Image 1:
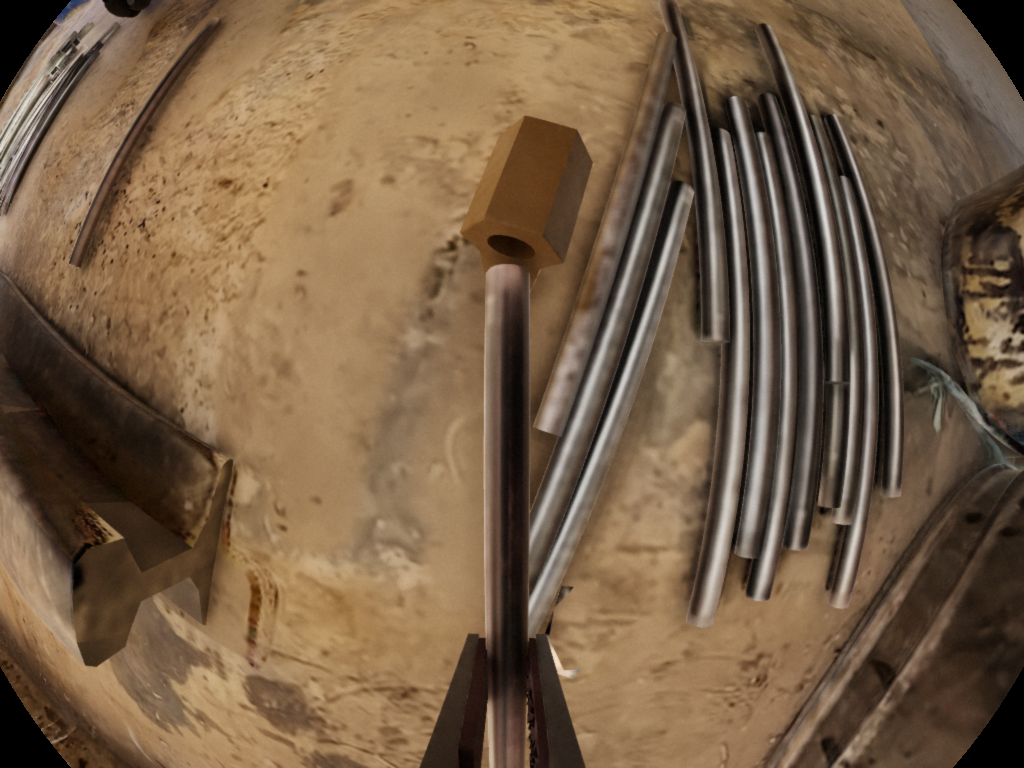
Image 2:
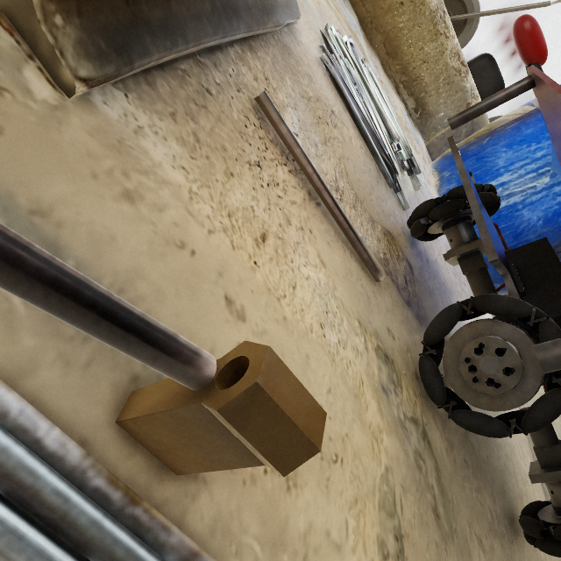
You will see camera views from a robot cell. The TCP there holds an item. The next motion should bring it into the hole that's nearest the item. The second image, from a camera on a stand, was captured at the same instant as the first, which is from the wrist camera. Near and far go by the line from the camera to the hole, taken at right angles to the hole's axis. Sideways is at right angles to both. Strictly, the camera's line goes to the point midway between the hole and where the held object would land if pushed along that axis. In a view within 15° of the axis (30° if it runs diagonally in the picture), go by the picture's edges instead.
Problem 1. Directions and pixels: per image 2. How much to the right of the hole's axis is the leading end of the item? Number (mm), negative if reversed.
-6.4

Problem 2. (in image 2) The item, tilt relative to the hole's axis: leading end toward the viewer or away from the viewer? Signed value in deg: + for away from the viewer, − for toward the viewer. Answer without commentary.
12.3

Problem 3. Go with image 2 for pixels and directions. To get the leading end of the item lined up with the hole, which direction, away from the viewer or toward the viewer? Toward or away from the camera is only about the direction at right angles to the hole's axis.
Toward

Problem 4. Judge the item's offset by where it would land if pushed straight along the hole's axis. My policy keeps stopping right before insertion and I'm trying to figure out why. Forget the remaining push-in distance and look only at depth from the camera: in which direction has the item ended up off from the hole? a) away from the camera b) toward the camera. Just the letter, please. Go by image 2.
a

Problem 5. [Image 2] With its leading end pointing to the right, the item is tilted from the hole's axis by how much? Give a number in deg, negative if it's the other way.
11.5
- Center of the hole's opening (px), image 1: (511, 247)
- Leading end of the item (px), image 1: (507, 270)
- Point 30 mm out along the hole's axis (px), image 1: (476, 354)
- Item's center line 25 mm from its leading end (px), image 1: (507, 357)
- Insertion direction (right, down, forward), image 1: [0.29, -0.95, 0.08]
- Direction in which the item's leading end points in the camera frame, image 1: [0.00, -1.00, 0.09]
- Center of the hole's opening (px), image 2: (232, 372)
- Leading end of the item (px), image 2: (203, 373)
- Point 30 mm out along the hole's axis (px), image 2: (168, 305)
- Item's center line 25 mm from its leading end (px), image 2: (143, 338)
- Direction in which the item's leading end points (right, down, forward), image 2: [0.58, 0.53, 0.62]
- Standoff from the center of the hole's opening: 3.4 mm
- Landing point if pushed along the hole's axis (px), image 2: (210, 379)
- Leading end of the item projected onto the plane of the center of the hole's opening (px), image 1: (511, 260)

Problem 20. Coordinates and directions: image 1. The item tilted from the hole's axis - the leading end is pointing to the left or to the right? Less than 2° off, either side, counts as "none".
Left
